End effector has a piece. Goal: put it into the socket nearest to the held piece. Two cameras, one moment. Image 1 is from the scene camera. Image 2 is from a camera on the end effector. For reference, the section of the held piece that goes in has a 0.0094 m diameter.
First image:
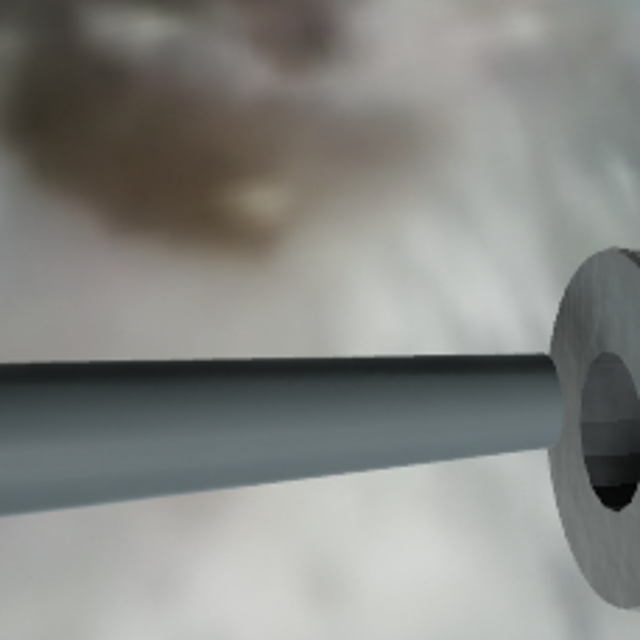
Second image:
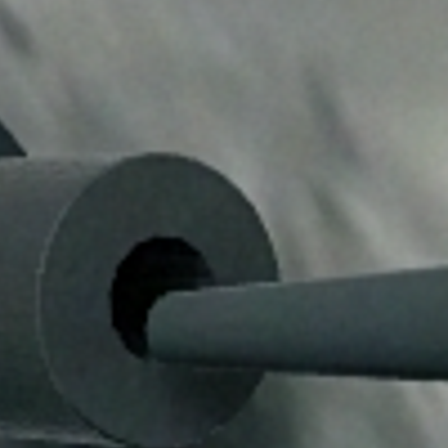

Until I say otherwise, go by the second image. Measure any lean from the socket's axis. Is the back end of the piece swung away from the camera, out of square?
Yes
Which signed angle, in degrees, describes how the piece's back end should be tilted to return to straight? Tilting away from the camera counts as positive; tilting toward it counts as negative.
-4.3°
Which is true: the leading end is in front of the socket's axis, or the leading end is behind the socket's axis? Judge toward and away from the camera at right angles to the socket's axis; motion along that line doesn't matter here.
In front
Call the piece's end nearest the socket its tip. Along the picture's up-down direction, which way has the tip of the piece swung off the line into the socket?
Downward
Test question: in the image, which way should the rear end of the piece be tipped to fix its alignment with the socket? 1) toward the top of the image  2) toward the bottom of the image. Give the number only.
2
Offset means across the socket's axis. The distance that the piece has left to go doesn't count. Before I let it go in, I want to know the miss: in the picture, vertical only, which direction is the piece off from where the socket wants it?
Down
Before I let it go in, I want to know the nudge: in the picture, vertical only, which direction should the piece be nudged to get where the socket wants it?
Up
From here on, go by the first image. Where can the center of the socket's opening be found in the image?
(610, 431)
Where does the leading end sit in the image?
(548, 400)
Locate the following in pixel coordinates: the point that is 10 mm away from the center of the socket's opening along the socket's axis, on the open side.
(495, 437)
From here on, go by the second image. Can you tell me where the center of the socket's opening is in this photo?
(164, 300)
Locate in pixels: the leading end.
(175, 330)
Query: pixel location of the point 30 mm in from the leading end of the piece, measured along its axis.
(380, 325)
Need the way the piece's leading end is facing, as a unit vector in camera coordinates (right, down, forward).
[-0.68, 0.06, 0.73]
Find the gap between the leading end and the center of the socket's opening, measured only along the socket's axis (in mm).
6.6 mm
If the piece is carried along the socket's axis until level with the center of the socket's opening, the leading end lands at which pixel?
(138, 329)
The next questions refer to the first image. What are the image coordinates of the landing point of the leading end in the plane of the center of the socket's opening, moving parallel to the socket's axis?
(624, 397)
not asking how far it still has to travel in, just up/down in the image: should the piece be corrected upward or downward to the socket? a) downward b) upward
a
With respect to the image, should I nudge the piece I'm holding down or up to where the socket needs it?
down
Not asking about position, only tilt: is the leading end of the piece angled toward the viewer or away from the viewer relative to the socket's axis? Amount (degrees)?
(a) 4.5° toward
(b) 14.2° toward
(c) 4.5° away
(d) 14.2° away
a
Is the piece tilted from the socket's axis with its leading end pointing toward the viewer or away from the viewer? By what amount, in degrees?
Toward, 4.5°
